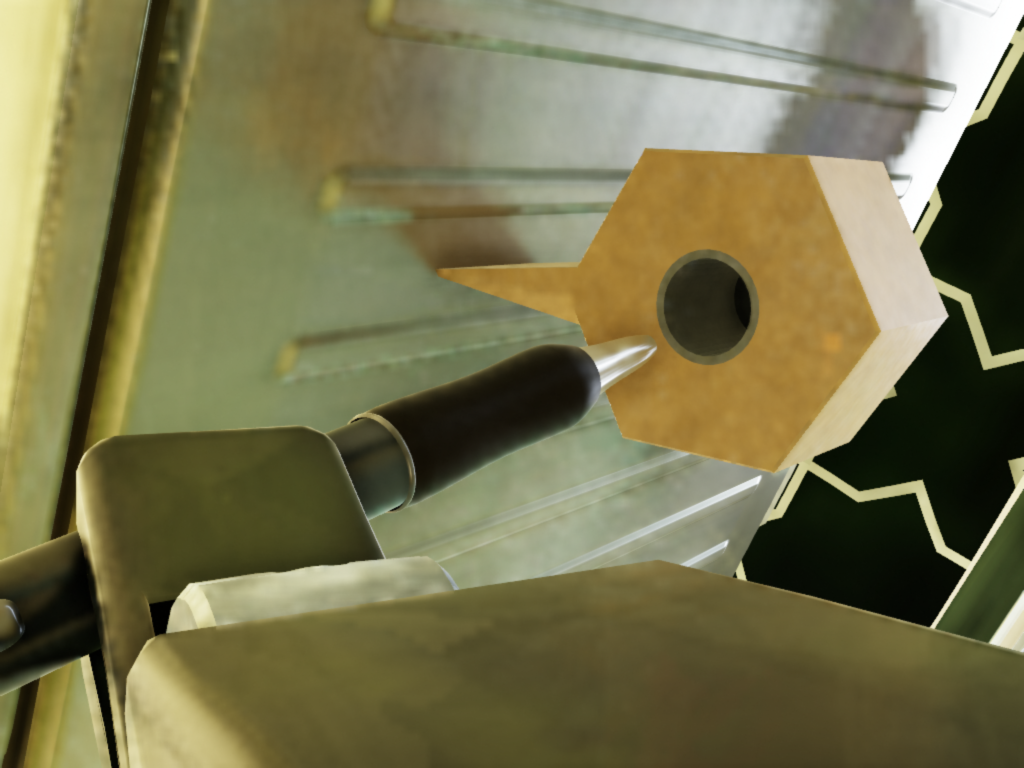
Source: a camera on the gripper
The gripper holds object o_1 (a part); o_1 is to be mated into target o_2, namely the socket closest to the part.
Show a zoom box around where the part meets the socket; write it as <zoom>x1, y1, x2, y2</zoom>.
<zoom>420, 50, 870, 500</zoom>
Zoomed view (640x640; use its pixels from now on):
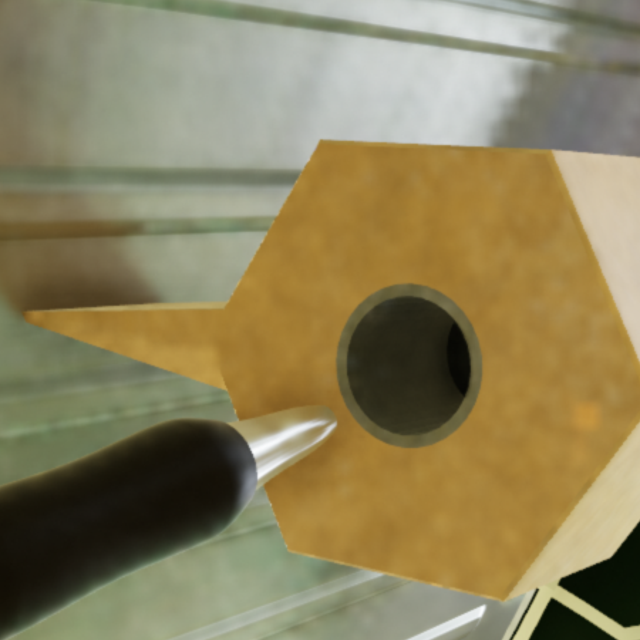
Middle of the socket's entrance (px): [406, 366]
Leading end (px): [325, 419]
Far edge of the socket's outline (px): [347, 376]
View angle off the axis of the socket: 29°
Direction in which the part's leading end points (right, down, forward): [0.66, -0.28, 0.70]
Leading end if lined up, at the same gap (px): [318, 378]
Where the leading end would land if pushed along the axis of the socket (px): [413, 404]
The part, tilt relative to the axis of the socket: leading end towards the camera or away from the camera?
Towards
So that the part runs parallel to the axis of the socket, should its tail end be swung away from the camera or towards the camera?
Towards
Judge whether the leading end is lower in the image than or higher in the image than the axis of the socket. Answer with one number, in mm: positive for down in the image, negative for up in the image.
+4
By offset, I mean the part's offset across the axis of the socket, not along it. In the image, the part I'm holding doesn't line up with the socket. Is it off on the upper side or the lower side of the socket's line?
lower
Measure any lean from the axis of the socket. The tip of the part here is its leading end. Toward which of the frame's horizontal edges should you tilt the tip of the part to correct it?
Toward the bottom edge
